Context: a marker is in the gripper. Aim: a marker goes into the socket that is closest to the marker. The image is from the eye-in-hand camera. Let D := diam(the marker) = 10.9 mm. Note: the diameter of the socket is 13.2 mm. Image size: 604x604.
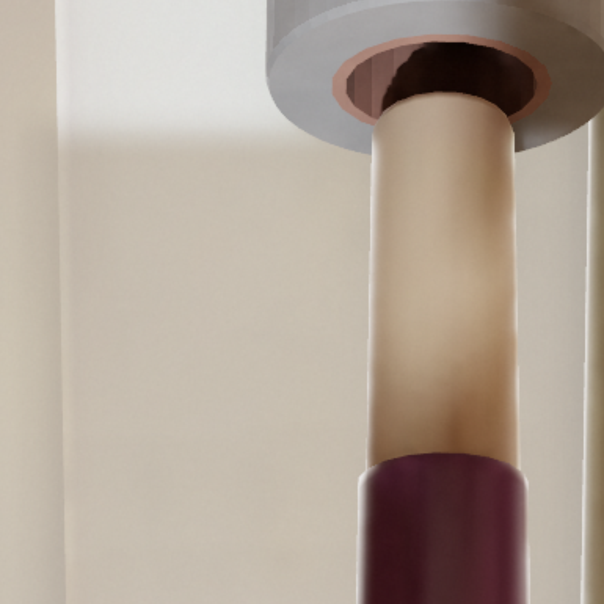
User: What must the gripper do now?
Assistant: Swing the marker's back end 6° farther from the camera, pivoting on its leading end. Then push it straight in.
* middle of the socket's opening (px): (441, 88)
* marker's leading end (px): (442, 125)
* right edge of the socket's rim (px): (537, 86)
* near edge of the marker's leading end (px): (442, 85)
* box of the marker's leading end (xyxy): [372, 85, 514, 162]
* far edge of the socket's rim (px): (441, 130)
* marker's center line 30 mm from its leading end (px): (442, 536)
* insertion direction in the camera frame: [0.00, -0.98, 0.20]
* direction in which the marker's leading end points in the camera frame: [0.01, -0.95, 0.30]
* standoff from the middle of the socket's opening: 3.1 mm
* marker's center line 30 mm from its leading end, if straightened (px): (444, 550)
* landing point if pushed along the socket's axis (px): (442, 83)
